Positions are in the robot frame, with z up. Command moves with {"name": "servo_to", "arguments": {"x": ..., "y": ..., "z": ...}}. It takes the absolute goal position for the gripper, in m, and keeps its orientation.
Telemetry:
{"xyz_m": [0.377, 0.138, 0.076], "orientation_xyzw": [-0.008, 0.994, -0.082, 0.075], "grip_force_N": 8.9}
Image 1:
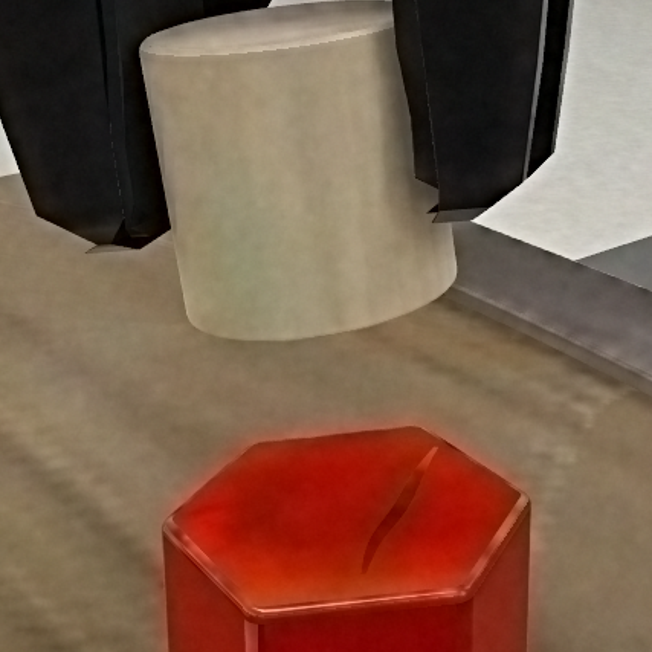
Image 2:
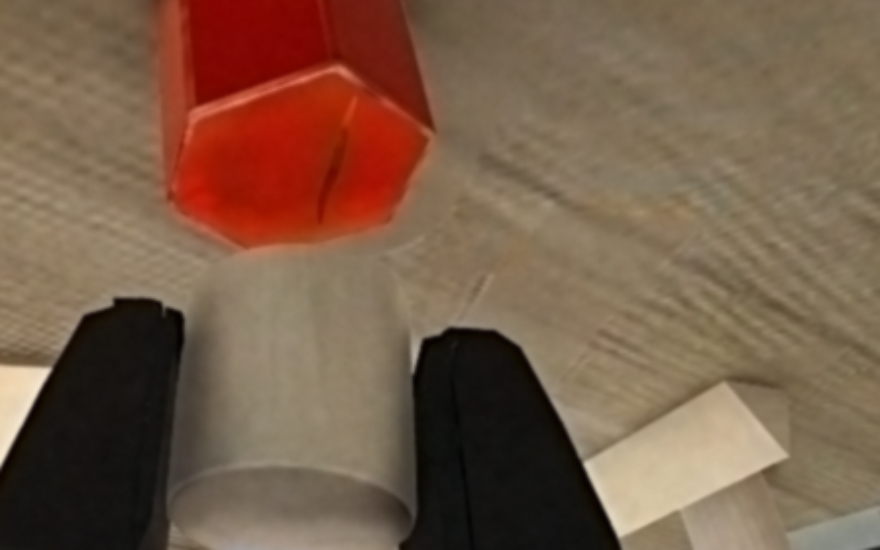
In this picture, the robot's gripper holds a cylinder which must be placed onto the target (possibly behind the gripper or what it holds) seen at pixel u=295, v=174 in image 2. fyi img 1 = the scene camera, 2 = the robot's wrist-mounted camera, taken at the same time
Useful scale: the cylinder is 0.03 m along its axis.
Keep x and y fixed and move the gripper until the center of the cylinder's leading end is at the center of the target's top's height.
{"name": "servo_to", "arguments": {"x": 0.377, "y": 0.138, "z": 0.051}}
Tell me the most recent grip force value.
8.9 N
